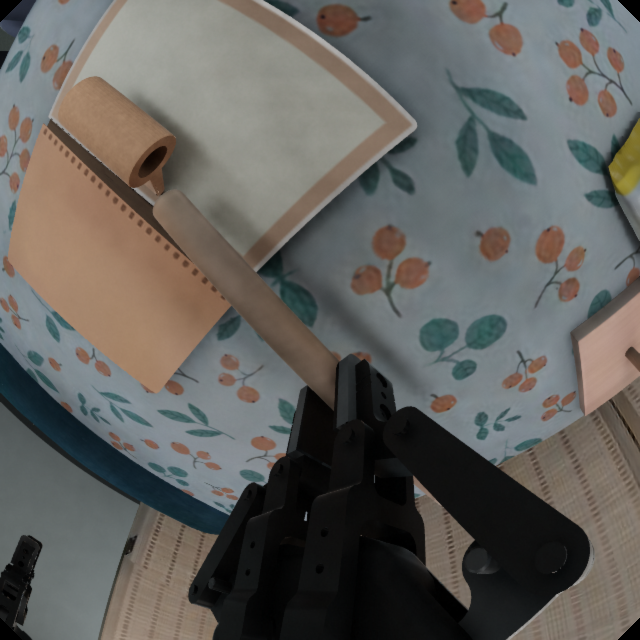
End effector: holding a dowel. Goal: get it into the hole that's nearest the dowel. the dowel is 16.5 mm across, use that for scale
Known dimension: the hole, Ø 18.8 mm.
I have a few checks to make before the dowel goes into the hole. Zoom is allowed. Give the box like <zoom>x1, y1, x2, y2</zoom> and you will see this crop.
<zoom>80, 120, 280, 320</zoom>
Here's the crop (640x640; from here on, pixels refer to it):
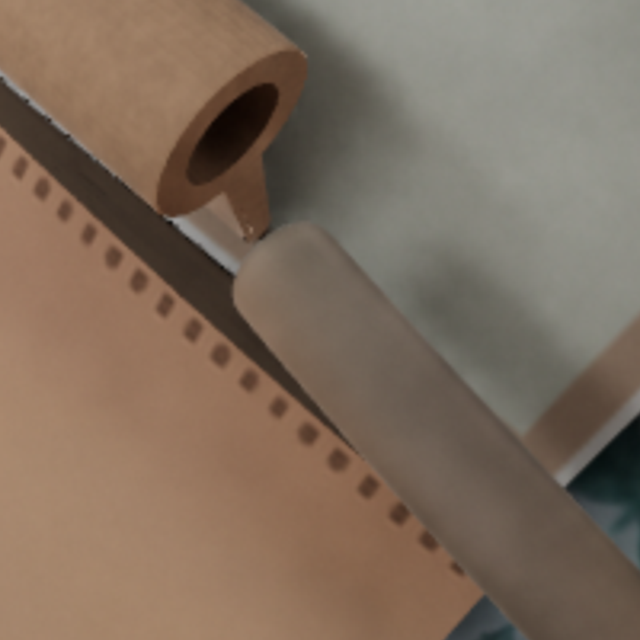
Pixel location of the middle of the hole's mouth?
x=233, y=134
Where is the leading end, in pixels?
x=267, y=253
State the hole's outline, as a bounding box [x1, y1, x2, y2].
[186, 83, 278, 185]
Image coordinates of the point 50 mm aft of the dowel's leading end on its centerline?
x=491, y=504
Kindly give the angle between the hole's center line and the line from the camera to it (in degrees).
67.2°
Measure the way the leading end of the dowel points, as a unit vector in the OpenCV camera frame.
[-0.68, -0.73, -0.10]
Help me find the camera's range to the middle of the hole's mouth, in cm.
15.4 cm
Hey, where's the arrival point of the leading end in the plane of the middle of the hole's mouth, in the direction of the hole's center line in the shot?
x=181, y=177
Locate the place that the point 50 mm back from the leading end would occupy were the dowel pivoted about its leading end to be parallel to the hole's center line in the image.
x=526, y=476
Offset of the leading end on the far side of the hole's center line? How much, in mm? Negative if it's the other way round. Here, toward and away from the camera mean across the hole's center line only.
-4.5
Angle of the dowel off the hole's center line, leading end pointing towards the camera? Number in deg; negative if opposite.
-15.0
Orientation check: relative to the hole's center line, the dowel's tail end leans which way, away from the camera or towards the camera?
towards
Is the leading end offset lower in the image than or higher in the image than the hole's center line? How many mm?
lower, 9.5 mm
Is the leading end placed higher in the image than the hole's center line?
no
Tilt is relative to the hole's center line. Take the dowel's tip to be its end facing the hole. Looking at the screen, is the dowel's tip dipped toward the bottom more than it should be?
No
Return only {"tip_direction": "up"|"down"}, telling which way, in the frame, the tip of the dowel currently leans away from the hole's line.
{"tip_direction": "up"}
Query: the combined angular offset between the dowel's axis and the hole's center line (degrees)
16.2°
